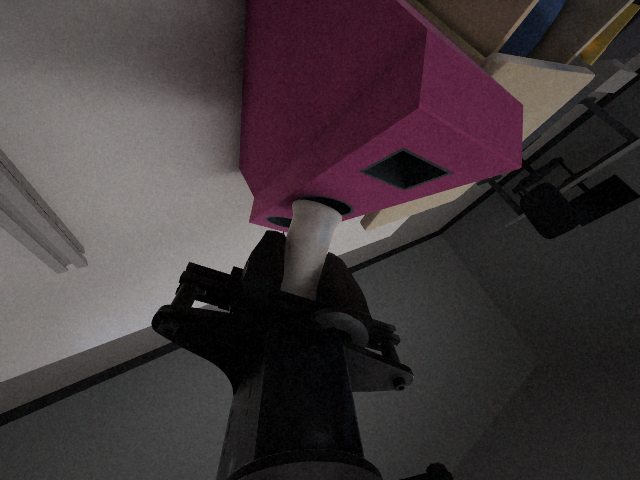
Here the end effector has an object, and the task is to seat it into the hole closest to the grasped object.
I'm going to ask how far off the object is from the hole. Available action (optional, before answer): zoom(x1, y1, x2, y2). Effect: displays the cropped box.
zoom(240, 190, 380, 330)
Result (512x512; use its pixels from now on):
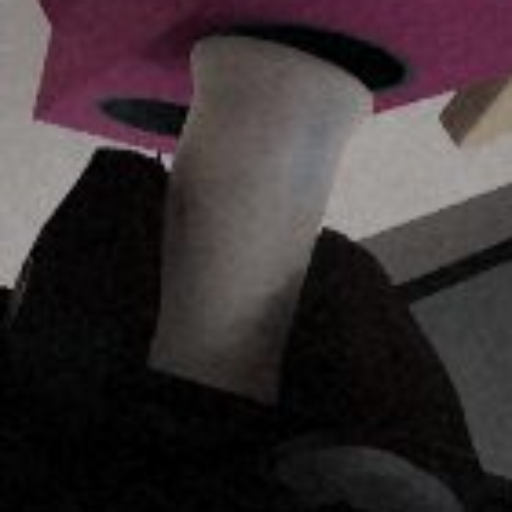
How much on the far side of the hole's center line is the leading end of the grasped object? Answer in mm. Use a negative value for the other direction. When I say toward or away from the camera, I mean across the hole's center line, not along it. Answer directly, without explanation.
+0.2
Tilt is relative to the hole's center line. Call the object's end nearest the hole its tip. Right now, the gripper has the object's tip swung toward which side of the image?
Right
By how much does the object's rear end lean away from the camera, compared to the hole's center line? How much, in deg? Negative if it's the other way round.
0
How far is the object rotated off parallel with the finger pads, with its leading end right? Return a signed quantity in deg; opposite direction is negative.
0
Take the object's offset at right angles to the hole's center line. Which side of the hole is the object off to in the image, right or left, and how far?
Left, 3.5 mm
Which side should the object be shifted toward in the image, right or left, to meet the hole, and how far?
Right, 3.5 mm
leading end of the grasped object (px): (284, 74)
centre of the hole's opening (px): (309, 61)
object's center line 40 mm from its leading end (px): (206, 319)
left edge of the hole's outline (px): (214, 44)
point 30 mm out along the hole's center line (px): (277, 247)
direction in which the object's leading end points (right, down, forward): [0.29, -0.94, 0.19]
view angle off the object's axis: 73°
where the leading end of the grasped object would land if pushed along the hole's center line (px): (287, 57)
